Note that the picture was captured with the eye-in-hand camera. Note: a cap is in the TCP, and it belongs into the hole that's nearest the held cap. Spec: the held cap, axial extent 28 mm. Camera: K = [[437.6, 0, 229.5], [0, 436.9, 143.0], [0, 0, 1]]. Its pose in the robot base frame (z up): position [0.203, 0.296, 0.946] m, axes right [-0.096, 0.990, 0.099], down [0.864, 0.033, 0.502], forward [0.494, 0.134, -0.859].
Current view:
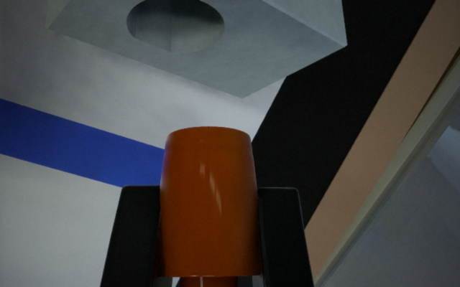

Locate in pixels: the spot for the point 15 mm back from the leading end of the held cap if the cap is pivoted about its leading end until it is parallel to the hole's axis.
[209, 224]
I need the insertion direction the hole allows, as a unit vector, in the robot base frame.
[-0.65, -0.01, -0.76]
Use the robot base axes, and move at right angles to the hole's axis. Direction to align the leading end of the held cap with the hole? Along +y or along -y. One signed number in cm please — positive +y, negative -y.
-0.60
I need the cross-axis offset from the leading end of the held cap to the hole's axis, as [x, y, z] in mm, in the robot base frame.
[0.1, -6.0, 0.0]
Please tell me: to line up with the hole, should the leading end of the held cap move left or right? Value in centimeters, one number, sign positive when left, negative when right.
0.60
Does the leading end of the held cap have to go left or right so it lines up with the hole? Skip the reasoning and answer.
left
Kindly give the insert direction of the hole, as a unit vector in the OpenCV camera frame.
[-0.02, -0.94, 0.33]
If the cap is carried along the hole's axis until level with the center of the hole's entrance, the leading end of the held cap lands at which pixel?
[207, 29]
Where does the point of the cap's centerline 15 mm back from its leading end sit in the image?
[208, 224]
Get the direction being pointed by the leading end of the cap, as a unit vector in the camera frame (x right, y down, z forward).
[-0.02, -0.96, 0.27]
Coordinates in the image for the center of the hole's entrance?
[176, 27]
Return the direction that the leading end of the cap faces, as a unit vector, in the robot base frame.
[-0.70, -0.01, -0.71]
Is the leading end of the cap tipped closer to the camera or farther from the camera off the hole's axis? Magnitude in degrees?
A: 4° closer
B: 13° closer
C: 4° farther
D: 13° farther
A
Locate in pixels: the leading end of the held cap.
[208, 138]
